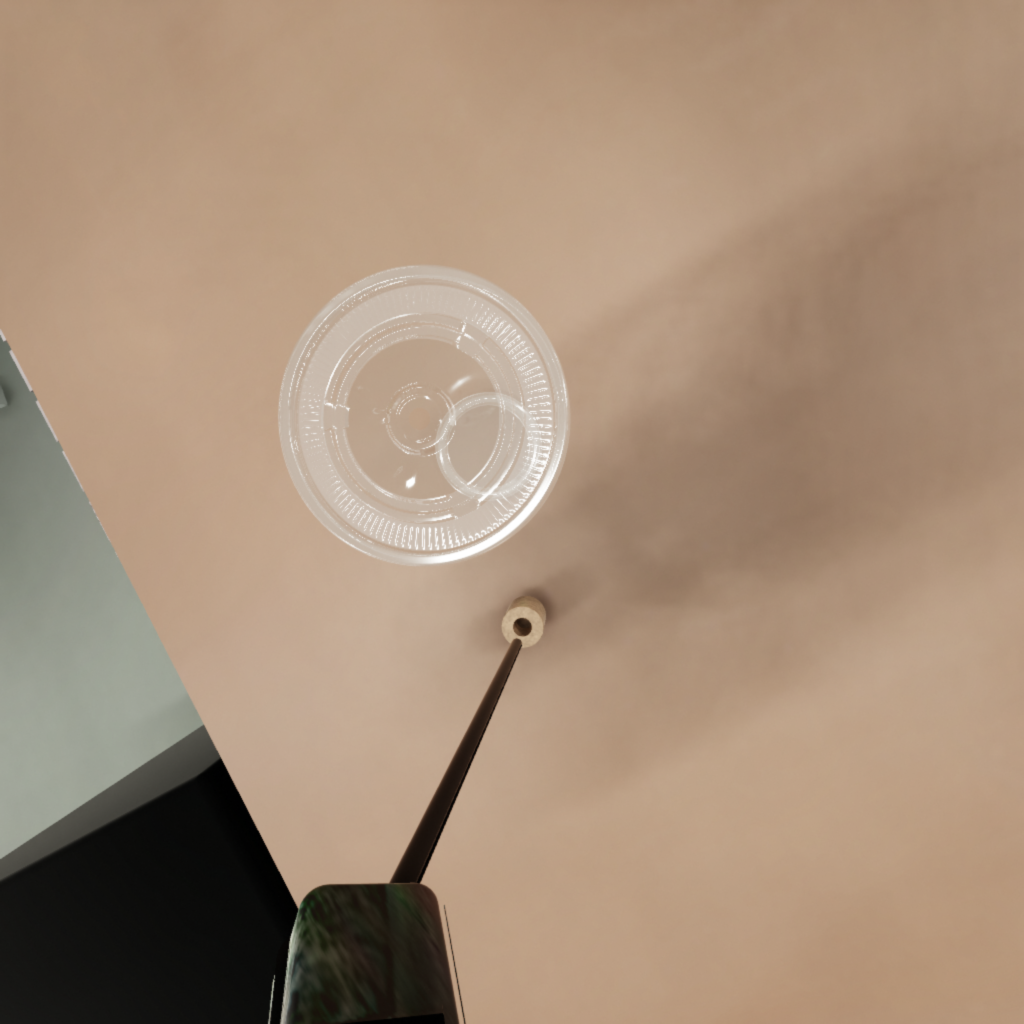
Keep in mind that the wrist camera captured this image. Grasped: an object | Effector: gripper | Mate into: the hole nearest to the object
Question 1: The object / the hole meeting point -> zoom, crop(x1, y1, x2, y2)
crop(470, 590, 570, 690)
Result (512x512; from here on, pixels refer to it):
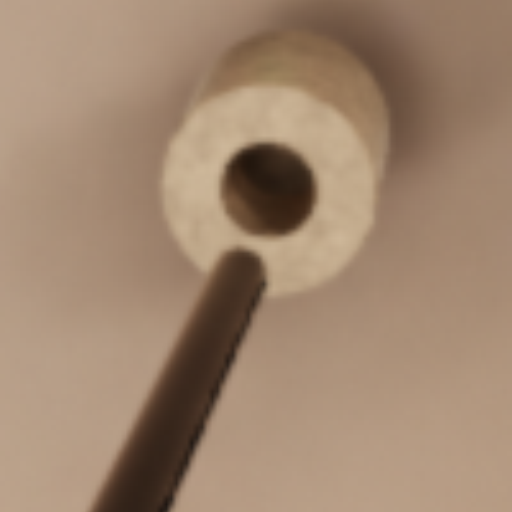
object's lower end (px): (240,275)
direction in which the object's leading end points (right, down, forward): [0.15, -0.04, 0.99]
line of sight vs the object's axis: 18.7 degrees
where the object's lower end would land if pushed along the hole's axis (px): (264,204)

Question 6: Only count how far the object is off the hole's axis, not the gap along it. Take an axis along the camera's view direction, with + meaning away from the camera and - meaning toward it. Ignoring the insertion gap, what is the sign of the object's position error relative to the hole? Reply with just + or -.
+

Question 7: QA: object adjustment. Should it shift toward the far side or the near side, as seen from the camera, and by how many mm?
Near side, 2 mm

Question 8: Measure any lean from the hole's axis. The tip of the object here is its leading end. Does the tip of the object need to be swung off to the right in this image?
No.

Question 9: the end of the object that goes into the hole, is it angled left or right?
right
